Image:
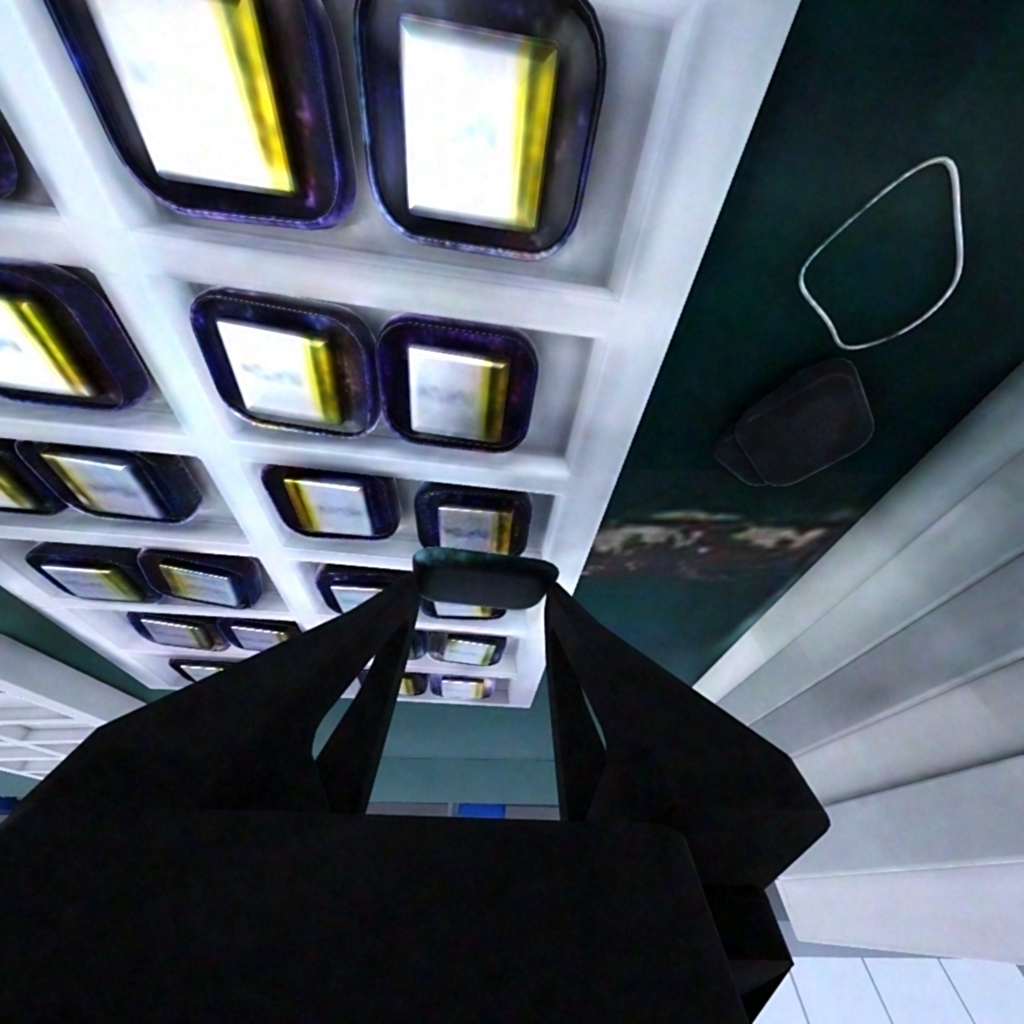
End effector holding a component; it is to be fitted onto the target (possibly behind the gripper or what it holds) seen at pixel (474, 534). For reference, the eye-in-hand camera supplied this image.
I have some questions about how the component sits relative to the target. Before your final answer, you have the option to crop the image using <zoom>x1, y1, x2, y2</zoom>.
<zoom>360, 470, 570, 680</zoom>
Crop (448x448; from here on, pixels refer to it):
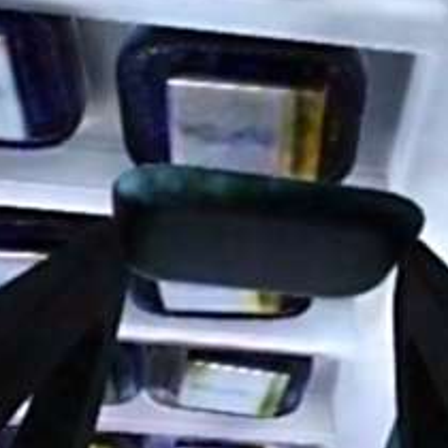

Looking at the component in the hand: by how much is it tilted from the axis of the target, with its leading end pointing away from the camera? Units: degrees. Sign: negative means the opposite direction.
-14

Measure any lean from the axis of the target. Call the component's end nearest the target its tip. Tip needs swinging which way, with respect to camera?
Away from the camera.

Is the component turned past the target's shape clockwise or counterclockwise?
clockwise

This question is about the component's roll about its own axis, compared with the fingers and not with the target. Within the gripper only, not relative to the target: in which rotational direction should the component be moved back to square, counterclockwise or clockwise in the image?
Counterclockwise

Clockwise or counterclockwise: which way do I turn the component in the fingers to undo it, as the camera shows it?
counterclockwise

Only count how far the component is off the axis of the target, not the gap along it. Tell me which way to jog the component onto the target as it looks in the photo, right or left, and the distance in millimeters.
Left, 5.1 millimeters

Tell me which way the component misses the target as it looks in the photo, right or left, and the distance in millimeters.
Right, 5.1 millimeters

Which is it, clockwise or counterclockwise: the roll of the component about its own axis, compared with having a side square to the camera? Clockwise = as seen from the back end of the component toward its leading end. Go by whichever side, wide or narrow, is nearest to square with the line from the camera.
Clockwise

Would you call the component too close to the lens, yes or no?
Yes

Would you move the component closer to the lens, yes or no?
No
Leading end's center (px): (263, 232)
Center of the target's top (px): (243, 138)
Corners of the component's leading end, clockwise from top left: (109, 153), (445, 196), (373, 289), (115, 262)
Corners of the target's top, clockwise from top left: (162, 79), (326, 91), (315, 189), (170, 180)
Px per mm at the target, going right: 5.3
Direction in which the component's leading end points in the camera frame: [0.03, -0.82, 0.57]
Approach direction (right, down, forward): [0.01, -0.66, 0.75]
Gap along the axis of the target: 27.4 mm
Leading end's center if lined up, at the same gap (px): (228, 257)
